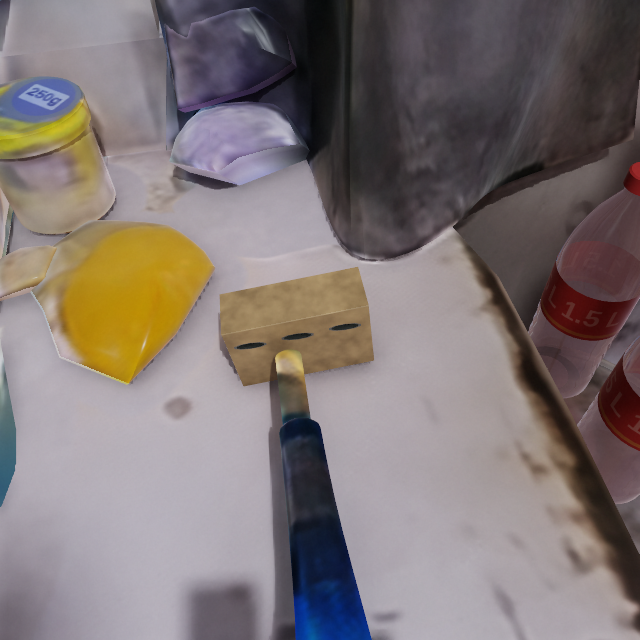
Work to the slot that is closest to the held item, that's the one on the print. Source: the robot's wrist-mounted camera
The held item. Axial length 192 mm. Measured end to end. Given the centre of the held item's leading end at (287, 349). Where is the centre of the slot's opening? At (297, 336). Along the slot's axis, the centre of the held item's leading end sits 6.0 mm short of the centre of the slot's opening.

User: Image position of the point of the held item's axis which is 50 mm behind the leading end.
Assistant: (297, 426)
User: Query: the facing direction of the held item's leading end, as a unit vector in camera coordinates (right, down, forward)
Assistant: [-0.13, -0.63, 0.76]
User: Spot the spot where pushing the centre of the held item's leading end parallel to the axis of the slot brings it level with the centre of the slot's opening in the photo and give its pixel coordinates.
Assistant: (286, 340)
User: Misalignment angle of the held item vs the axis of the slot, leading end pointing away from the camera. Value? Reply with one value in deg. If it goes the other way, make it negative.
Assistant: 9
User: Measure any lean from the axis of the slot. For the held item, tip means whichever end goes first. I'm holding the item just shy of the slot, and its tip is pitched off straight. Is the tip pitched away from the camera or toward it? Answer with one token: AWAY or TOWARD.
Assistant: AWAY
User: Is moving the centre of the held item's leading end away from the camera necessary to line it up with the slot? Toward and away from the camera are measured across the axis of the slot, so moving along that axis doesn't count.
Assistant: No
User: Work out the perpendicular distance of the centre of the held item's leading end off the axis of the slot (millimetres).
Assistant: 6.4 mm
